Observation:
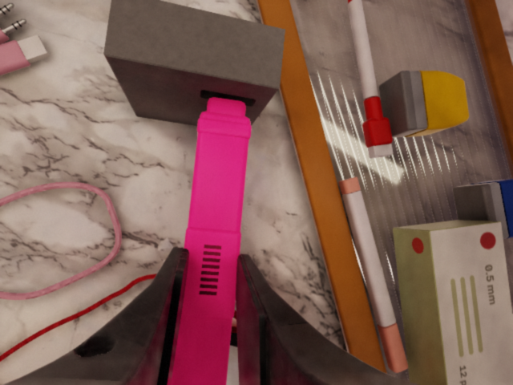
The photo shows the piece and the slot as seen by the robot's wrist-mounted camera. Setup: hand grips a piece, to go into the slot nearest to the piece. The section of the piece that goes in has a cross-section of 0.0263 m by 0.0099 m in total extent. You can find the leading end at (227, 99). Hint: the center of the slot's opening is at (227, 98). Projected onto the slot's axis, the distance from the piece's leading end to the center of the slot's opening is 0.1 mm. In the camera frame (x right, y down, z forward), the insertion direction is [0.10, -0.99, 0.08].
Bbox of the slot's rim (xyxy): [199, 89, 256, 106]
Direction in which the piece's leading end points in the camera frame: [0.09, -0.99, 0.10]
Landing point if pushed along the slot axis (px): (227, 99)
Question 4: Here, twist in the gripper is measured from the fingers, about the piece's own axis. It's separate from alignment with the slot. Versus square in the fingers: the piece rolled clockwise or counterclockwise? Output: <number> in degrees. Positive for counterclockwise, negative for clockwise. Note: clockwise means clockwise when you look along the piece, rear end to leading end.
1
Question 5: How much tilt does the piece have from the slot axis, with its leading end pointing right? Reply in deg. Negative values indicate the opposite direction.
0
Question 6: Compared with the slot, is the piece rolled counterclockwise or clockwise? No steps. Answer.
Counterclockwise
